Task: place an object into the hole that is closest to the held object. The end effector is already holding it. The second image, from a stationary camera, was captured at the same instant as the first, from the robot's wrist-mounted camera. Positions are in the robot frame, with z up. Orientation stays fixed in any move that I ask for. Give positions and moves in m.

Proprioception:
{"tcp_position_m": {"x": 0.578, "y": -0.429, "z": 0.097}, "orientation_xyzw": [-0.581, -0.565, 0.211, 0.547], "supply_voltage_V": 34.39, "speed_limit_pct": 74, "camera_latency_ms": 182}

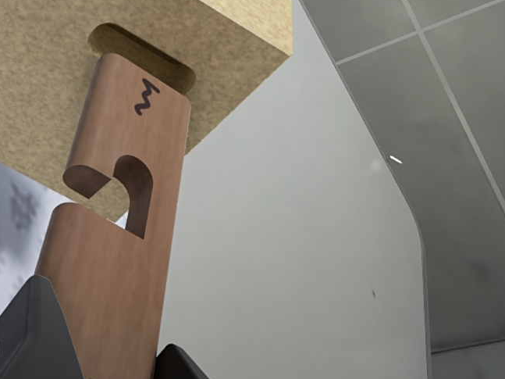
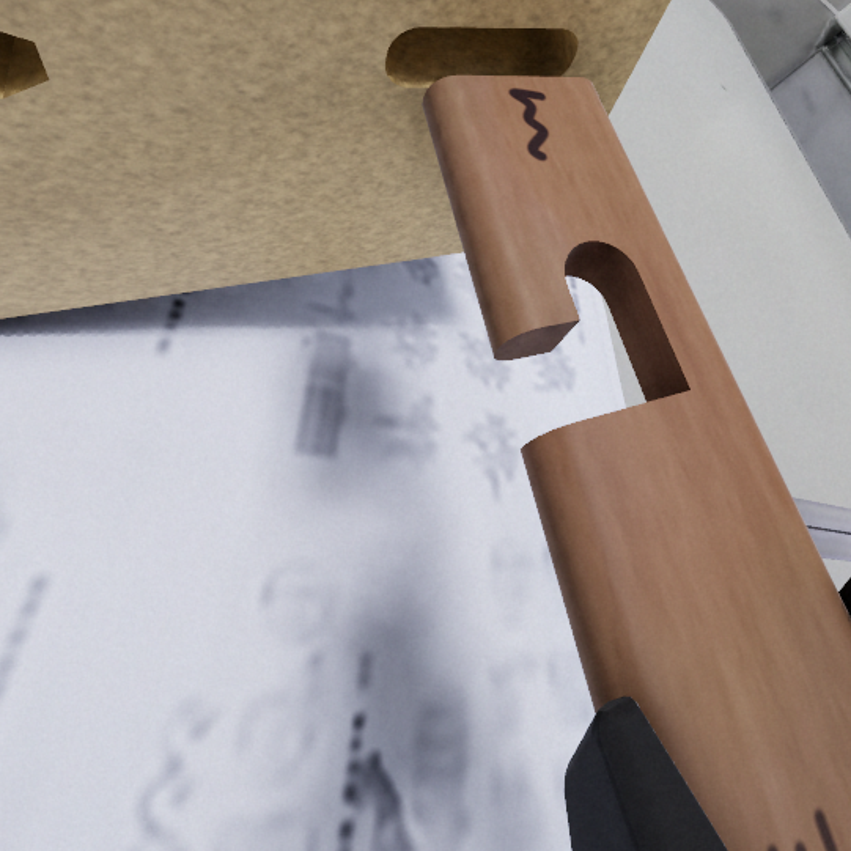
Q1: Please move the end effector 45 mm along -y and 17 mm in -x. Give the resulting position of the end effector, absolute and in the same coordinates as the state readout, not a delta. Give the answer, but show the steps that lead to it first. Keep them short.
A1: Now at {"x": 0.578, "y": -0.429, "z": 0.097}
Move by {"x": -0.017, "y": -0.045, "z": 0.000}
x: 0.578 - 0.017 = 0.561
y: -0.429 - 0.045 = -0.474
z: 0.097 + 0.000 = 0.097
So: {"x": 0.561, "y": -0.474, "z": 0.097}
